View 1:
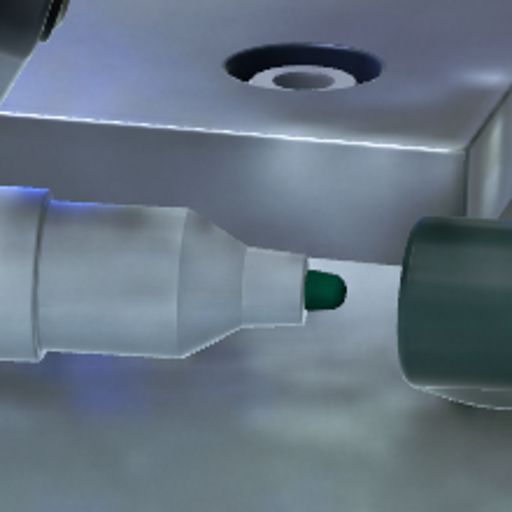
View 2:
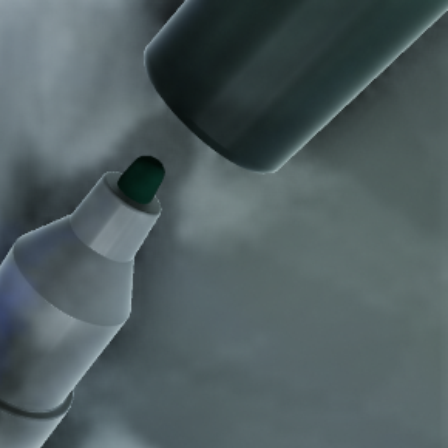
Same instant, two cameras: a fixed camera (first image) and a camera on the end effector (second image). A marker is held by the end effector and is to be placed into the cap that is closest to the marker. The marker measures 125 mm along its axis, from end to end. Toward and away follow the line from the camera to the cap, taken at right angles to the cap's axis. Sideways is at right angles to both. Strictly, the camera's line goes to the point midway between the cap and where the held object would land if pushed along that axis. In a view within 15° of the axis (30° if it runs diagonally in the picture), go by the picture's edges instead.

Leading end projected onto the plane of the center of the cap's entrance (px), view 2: [205, 107]
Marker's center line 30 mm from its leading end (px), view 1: [46, 275]
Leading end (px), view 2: [155, 160]

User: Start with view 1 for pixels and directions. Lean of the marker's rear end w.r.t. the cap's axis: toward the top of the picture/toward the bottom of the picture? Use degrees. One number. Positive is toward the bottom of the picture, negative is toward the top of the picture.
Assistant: 1
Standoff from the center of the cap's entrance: 7.0 mm
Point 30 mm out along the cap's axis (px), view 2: [25, 305]
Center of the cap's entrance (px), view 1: [414, 300]
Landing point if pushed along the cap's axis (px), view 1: [415, 297]

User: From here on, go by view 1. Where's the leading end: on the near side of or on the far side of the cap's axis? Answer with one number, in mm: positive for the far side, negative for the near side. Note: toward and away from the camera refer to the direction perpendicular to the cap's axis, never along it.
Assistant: 0.4
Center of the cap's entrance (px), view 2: [210, 110]

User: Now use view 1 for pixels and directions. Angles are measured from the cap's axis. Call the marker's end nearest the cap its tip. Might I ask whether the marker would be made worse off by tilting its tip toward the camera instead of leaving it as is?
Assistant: No

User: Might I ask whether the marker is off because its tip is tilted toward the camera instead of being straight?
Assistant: No
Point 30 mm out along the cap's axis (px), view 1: [121, 278]
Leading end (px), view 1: [346, 292]

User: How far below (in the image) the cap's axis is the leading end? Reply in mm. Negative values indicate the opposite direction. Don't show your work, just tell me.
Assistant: -0.3
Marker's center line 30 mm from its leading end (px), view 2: [12, 363]

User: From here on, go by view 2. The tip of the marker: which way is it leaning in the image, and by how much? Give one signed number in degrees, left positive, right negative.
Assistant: 8°

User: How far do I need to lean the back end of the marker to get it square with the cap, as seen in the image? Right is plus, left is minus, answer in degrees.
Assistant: -8°
